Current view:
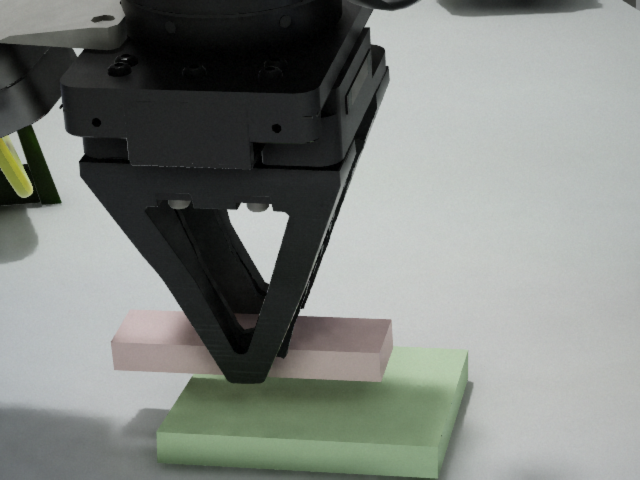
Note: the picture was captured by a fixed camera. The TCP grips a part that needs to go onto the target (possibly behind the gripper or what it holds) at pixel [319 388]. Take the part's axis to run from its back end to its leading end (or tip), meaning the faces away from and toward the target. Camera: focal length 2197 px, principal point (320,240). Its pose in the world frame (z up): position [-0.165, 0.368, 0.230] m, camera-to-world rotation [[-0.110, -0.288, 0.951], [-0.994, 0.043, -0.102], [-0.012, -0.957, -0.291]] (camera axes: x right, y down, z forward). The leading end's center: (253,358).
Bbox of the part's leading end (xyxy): [113, 336, 393, 382]
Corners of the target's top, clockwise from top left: (215,337), (469,349), (439,447), (154,432)
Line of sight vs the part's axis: 61°
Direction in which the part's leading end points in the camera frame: [0.06, 0.90, 0.43]
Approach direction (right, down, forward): [0.01, 0.96, 0.29]
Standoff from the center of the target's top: 9.5 mm
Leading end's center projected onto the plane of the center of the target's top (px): (254,390)
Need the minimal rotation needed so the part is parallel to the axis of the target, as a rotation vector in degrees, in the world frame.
[4, 8, 0]
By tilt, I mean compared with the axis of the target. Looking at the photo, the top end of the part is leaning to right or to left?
left
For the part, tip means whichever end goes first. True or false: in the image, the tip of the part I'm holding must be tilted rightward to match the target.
False
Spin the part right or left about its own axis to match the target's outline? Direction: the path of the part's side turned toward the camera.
Right
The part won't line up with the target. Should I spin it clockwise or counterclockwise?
Spin it 2° counterclockwise.
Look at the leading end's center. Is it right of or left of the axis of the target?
Left
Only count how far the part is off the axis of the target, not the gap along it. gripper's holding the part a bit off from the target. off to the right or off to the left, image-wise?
to the left
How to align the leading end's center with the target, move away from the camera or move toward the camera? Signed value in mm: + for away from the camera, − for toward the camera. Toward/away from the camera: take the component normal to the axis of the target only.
0.6
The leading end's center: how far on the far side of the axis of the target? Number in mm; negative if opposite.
-0.6
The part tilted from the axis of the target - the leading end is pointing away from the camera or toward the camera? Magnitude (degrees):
9° away
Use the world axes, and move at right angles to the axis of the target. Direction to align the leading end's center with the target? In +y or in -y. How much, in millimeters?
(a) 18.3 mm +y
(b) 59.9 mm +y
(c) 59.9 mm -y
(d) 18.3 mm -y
d
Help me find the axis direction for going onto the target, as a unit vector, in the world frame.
[0.00, 0.00, -1.00]
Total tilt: 9°
